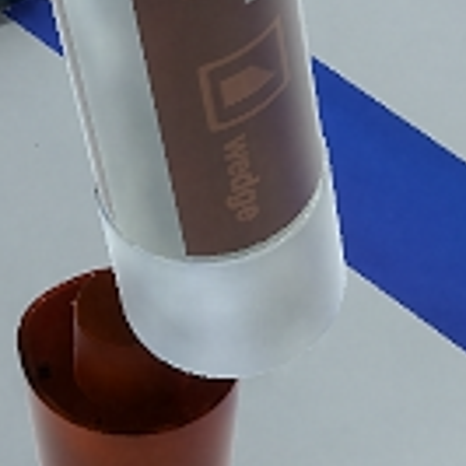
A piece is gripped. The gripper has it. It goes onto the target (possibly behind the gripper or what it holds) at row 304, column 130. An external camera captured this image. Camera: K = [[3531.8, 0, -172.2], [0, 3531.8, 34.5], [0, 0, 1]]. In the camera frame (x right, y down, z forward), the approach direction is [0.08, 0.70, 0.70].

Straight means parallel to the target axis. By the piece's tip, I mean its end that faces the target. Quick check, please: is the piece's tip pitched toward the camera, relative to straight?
No

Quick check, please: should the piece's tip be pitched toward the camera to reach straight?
Yes

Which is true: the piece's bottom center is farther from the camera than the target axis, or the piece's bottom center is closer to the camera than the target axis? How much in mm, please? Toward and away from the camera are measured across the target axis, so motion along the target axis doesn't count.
2.3 mm closer

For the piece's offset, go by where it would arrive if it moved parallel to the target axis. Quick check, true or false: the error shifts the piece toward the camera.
True

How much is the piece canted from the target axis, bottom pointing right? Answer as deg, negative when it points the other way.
6

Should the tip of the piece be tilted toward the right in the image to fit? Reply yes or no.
no

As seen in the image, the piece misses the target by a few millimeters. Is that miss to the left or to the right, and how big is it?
To the right, 8.2 mm

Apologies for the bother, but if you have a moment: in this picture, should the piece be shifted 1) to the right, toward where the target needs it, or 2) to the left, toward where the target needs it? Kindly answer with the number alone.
2

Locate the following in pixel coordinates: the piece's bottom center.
(233, 283)

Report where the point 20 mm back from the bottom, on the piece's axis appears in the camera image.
(204, 140)

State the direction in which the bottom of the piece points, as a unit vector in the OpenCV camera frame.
[0.20, 0.59, 0.78]

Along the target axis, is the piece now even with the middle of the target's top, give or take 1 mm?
no

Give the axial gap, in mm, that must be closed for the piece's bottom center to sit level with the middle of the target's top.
5.1 mm

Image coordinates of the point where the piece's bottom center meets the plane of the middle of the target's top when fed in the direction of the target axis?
(233, 325)

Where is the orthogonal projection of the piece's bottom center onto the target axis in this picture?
(129, 263)
